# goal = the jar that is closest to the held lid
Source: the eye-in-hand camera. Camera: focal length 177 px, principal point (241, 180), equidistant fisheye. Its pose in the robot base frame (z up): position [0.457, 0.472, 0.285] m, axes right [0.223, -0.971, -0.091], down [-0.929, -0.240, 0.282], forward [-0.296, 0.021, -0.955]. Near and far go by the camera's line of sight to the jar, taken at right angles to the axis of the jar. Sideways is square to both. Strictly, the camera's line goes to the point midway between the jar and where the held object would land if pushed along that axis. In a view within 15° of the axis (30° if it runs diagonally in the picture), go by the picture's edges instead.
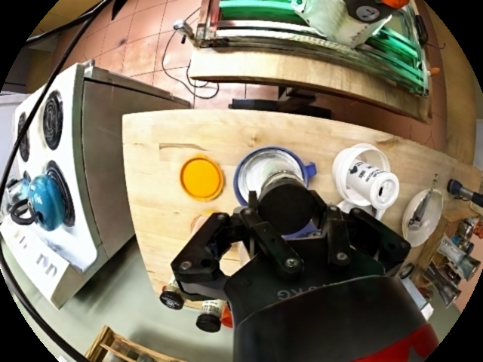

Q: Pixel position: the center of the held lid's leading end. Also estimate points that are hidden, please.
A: (284, 205)

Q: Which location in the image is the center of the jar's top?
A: (285, 197)

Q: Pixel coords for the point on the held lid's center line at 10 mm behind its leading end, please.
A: (286, 210)

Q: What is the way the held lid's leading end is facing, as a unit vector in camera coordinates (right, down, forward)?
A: [0.04, -0.30, 0.95]

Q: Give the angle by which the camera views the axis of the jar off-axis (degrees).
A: 23.3 degrees

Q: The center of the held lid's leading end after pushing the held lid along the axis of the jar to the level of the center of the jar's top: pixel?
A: (282, 197)

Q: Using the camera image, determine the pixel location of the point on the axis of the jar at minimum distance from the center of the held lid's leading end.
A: (288, 204)

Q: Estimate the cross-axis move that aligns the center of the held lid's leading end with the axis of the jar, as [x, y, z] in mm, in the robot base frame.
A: [1.7, -3.3, 0.0]

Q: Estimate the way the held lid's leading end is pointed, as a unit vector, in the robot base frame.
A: [0.00, 0.05, -1.00]
